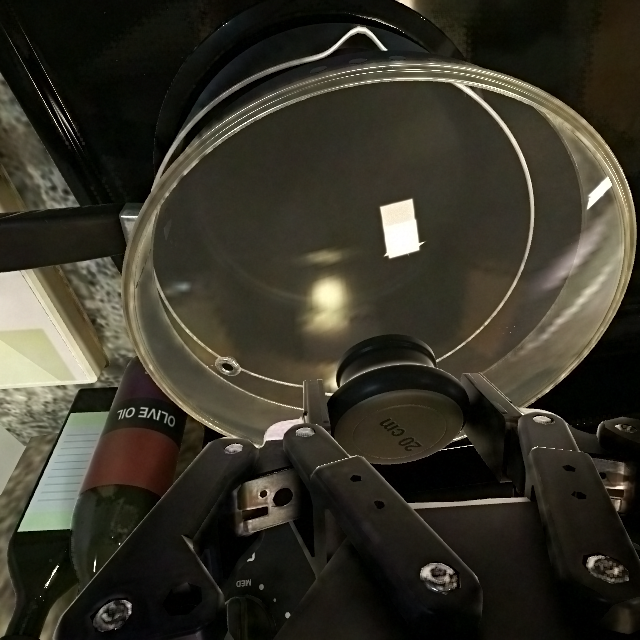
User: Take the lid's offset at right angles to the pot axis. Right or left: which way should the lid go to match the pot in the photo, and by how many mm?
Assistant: Left, 10.7 mm
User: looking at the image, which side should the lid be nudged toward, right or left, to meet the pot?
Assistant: left
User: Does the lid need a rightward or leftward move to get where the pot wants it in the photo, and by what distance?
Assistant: Leftward, 10.7 mm
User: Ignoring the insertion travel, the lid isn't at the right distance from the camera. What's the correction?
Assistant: Move it farther from the camera.
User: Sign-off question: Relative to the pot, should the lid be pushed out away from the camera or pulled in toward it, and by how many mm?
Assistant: Out away from the camera, 9.1 mm
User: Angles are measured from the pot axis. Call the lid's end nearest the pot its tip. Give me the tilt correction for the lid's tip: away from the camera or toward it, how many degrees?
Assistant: Away from the camera, 2°
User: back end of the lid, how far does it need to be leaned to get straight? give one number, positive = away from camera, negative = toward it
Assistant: -2°
